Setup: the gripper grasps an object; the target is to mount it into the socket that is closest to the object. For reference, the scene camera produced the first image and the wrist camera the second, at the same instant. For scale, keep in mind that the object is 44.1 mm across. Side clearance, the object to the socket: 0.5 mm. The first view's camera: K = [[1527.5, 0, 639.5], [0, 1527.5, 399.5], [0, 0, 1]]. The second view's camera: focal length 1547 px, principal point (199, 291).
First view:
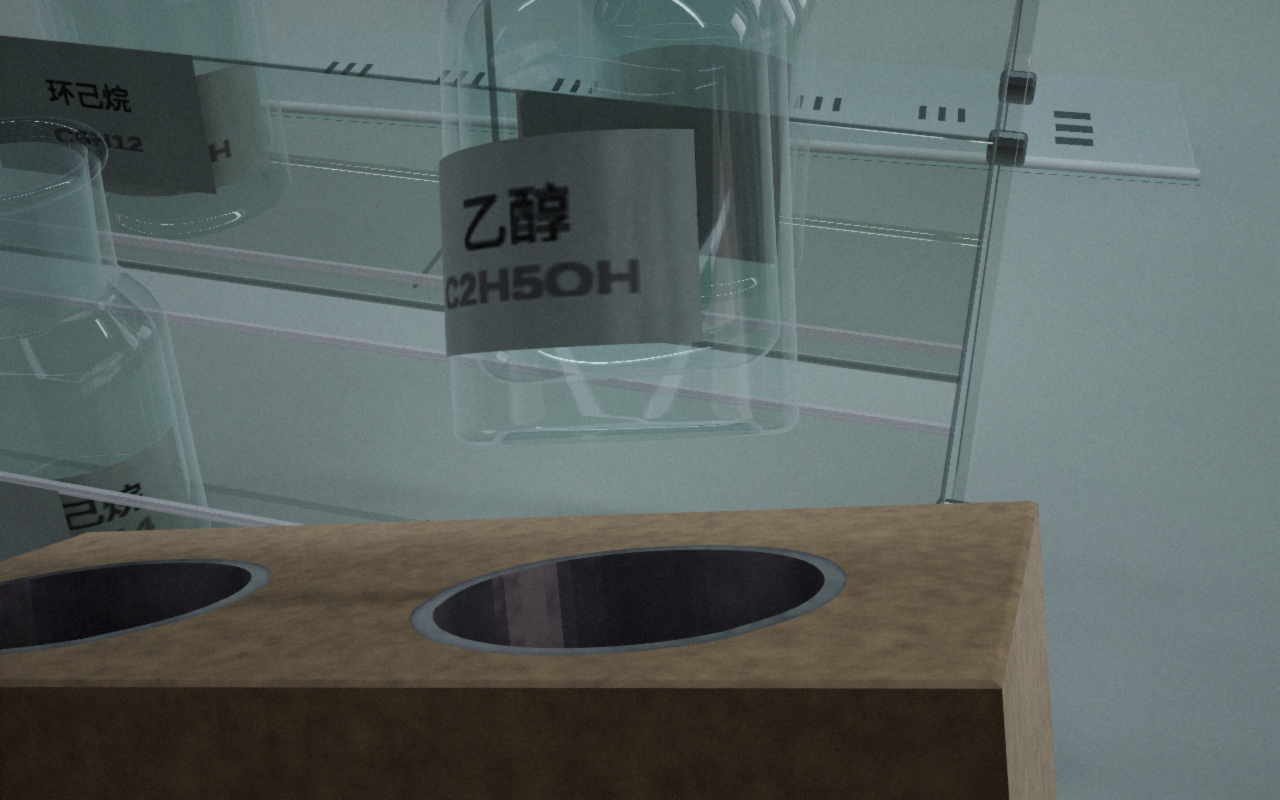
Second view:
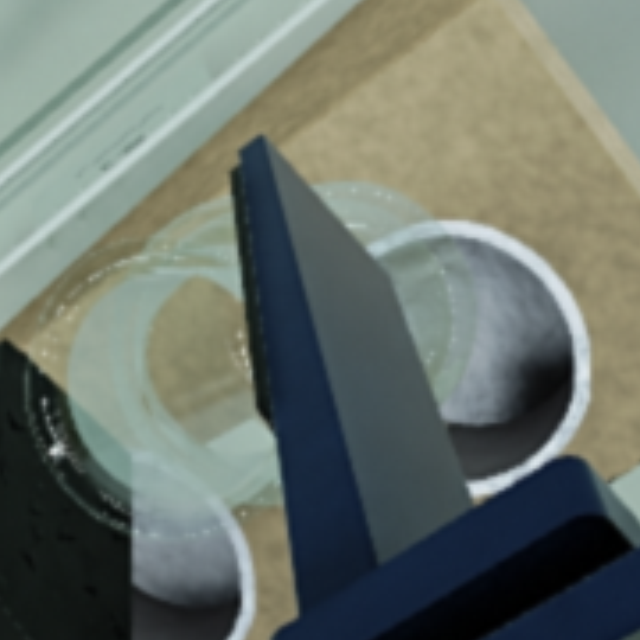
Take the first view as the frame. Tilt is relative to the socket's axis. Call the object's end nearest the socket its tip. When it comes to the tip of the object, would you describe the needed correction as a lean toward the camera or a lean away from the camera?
Away
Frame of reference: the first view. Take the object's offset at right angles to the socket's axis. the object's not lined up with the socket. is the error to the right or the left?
to the right
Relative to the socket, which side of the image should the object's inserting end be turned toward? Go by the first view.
Right
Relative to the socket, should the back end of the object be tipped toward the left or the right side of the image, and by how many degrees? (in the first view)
Toward the left side, 3 degrees
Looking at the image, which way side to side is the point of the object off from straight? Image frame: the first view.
Left
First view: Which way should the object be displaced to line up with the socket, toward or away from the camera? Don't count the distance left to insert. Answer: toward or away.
toward
